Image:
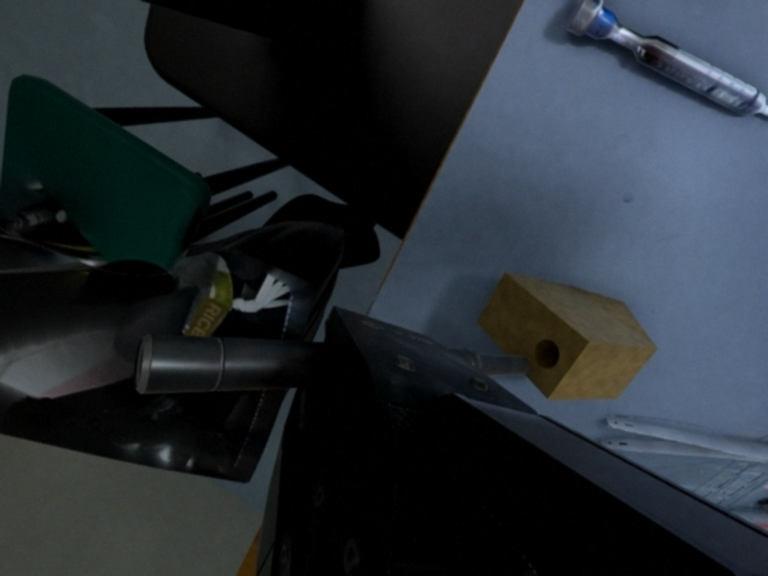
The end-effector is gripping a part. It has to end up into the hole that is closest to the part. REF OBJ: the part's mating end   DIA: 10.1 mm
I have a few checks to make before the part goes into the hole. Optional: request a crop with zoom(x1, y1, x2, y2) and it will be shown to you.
zoom(420, 270, 590, 440)
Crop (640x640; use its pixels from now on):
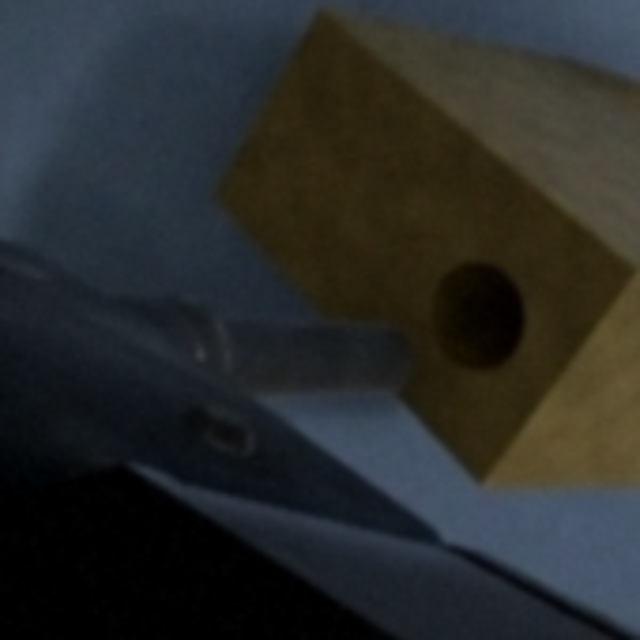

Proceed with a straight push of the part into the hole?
Not yet. Swing the part's tail end 8° away from the camera, pivoting on its leading end. Move the part 4.6 mm up in the image and 0.7 mm away from the camera. Then guide it straight in.

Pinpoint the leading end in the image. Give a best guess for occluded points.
[389, 358]

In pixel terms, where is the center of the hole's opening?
[476, 316]

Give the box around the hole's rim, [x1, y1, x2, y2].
[431, 261, 525, 371]

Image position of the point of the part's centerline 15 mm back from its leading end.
[295, 357]

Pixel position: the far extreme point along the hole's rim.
[430, 314]

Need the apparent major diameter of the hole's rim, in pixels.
110

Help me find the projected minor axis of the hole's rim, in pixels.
93

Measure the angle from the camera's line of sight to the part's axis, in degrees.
32

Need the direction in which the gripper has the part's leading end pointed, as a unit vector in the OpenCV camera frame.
[0.78, 0.12, 0.62]

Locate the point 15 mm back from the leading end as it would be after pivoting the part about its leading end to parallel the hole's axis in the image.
[276, 352]
